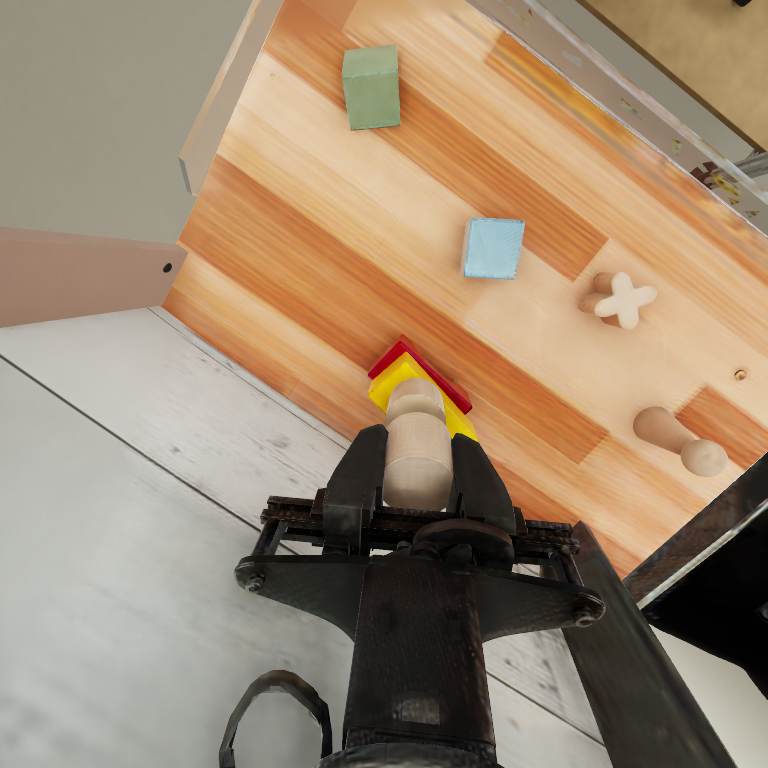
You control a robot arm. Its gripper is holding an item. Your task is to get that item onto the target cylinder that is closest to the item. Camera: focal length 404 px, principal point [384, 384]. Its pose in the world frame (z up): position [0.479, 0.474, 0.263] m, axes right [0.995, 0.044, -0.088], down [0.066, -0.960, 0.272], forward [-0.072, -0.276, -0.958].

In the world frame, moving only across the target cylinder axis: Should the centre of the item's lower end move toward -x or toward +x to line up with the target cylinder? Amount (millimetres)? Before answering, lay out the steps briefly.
Move to the right ≈ -1.0 mm, along [1.00, 0.04, 0.00]
Move away from the viewer ≈ -2.7 mm, along [0.04, -1.00, 0.00]
x: -1.0 × 1.0 + -2.7 × 0.04 = -1.1 mm
Answer: -x, 1.1 mm
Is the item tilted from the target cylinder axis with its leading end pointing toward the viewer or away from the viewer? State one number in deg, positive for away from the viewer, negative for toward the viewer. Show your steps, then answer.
If it were straight, the item would be seen about 24° from end-on
It's seen about 35° from end-on
Its tail end leans 35 - 24 = 11° away from the viewer, so its leading end points toward the viewer
Answer: -11
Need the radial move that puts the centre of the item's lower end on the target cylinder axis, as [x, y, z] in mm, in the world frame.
[-1.1, 2.7, 0.0]
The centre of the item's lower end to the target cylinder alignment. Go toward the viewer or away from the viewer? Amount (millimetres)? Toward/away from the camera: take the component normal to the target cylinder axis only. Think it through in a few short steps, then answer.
Leading end at [416, 440], target cylinder at [415, 423]
Gap along the axis ≈ 13.0 mm
Pushed straight on, it lands at [417, 428]
Its miss has a component of 5.5 px away from the viewer
Scale that way ≈ 2.02 px/mm
Offset = 5.5 / 2.02 = 2.7 mm
Answer: Toward, 2.7 mm
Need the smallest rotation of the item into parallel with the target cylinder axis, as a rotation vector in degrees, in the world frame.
[-11, -1, 0]
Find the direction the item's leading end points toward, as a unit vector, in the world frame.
[-0.03, 0.19, -0.98]
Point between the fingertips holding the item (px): [416, 451]
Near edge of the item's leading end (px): [418, 411]
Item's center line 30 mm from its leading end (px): [417, 487]
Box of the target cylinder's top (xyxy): [384, 394, 445, 451]
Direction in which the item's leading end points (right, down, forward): [0.07, -0.46, 0.89]
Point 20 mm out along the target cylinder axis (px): [414, 441]
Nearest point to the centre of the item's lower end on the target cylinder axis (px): [414, 434]
